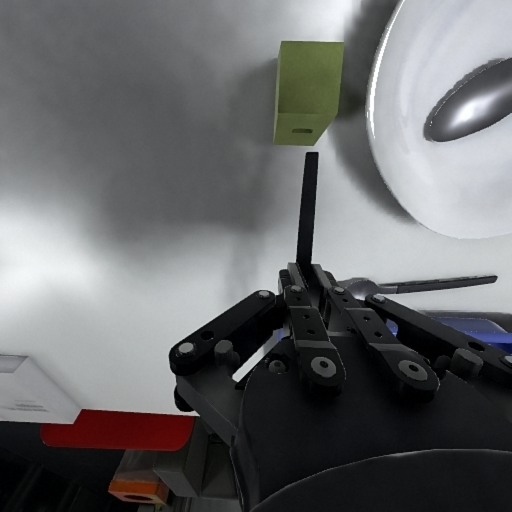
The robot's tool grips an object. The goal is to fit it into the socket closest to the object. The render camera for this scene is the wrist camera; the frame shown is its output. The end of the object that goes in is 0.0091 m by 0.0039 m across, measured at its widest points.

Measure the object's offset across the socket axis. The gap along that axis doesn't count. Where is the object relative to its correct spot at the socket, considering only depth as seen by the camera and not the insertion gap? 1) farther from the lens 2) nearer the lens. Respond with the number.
1
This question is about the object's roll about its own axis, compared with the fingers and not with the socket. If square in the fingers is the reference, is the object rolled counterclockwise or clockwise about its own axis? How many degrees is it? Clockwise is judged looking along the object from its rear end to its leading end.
Hard to tell from this view: probably between 13 deg clockwise and 20 deg counterclockwise. I'd look again from closer, or from another side.
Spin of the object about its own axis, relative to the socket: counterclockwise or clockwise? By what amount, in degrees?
Unclear from this view: probably between 5 deg counterclockwise and 38 deg counterclockwise. A closer look or another angle would help.
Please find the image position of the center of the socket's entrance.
(302, 130)
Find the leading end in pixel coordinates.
(312, 151)
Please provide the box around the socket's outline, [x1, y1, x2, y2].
[291, 128, 313, 133]
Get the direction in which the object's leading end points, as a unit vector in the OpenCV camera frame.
[0.04, -0.98, -0.19]
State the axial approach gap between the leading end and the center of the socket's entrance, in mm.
11.8
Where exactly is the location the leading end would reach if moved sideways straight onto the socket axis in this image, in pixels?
(301, 150)
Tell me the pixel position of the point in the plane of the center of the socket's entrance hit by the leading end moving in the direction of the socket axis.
(313, 132)
